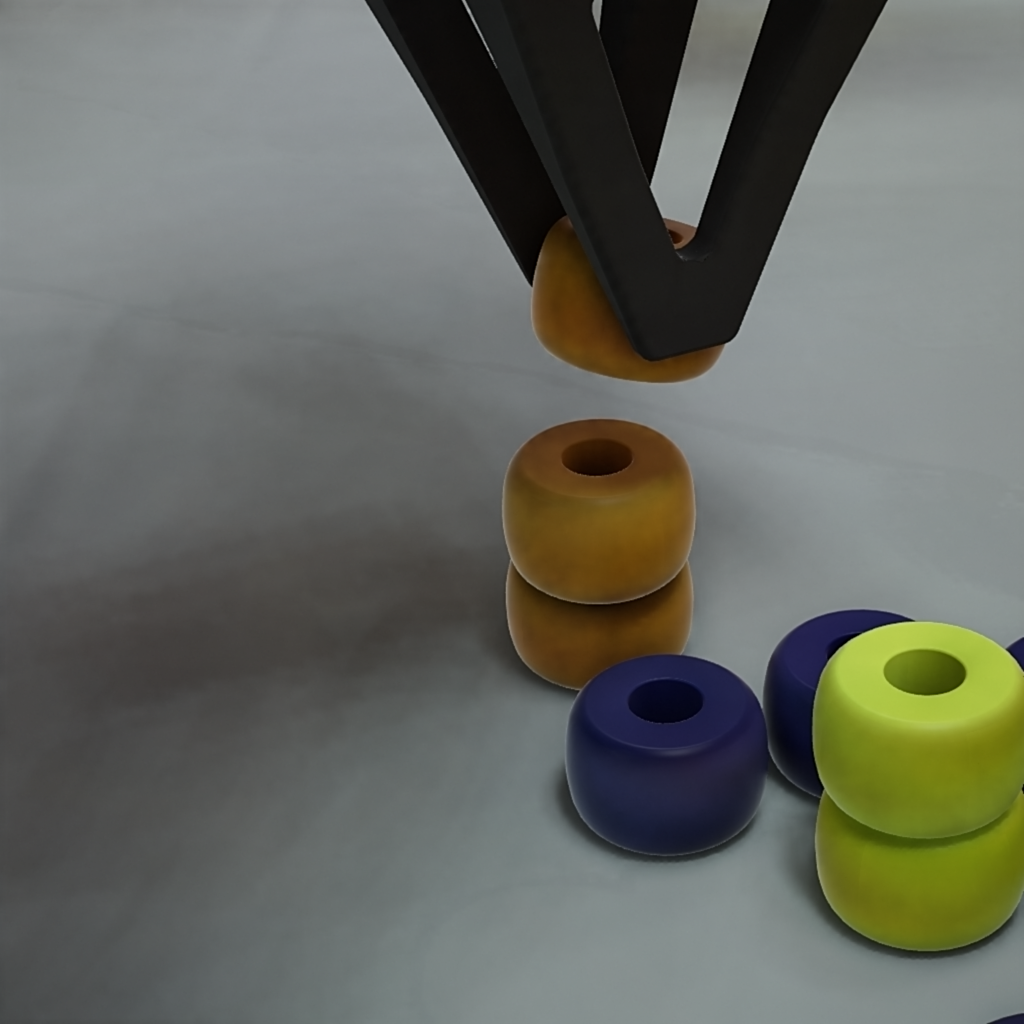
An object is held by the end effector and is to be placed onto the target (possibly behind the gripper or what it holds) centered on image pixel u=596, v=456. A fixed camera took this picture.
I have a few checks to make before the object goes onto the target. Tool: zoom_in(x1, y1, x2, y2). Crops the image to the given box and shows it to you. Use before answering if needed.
zoom_in(460, 280, 820, 640)
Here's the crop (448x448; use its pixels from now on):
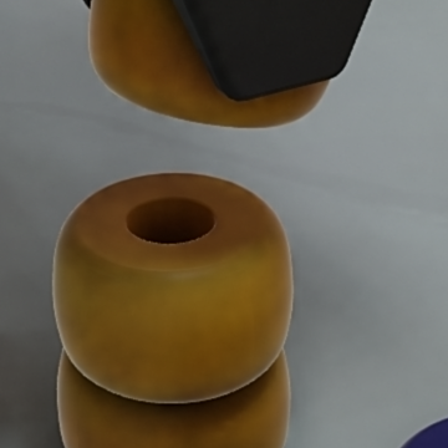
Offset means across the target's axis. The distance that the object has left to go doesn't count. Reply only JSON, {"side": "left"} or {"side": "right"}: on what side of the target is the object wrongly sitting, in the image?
{"side": "right"}
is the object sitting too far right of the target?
yes
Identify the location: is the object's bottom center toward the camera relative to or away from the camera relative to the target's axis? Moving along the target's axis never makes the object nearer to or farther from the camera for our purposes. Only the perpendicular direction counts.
toward
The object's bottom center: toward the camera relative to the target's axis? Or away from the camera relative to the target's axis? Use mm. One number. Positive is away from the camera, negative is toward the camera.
-4
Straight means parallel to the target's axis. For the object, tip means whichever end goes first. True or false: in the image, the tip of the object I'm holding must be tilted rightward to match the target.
True
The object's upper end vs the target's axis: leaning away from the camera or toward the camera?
away
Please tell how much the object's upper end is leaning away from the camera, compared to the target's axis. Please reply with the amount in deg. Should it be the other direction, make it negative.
+12.1
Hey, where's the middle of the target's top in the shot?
(170, 219)
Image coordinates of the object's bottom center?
(202, 95)
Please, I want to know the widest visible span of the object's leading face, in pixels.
225 px
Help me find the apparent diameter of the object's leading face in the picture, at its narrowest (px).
62 px
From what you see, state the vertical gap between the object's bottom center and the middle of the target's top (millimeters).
19 mm
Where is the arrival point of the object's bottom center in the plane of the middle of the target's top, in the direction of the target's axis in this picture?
(206, 234)
